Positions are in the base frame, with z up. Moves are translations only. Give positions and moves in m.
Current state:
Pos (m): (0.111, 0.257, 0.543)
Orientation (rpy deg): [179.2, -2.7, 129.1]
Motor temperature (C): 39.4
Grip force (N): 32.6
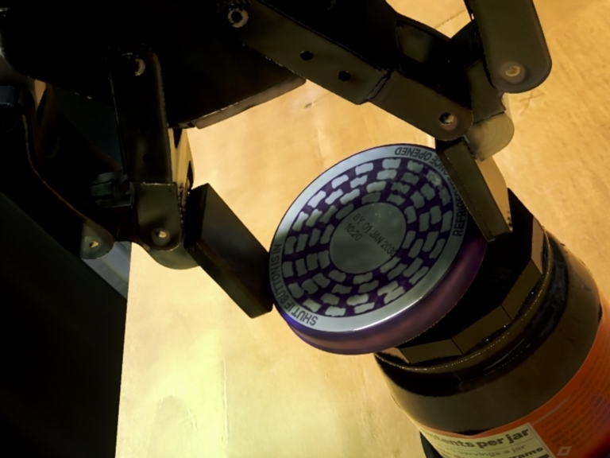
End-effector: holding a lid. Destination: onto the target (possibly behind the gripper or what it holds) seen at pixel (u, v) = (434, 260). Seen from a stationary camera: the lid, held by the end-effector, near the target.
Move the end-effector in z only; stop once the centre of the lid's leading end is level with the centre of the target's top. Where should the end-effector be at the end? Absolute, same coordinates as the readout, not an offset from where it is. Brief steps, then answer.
Now at (0.111, 0.257, 0.543)
Move by (0.000, 0.000, -0.010)
x: 0.111 + 0.000 = 0.111
y: 0.257 + 0.000 = 0.257
z: 0.543 - 0.010 = 0.533
=> (0.111, 0.257, 0.533)
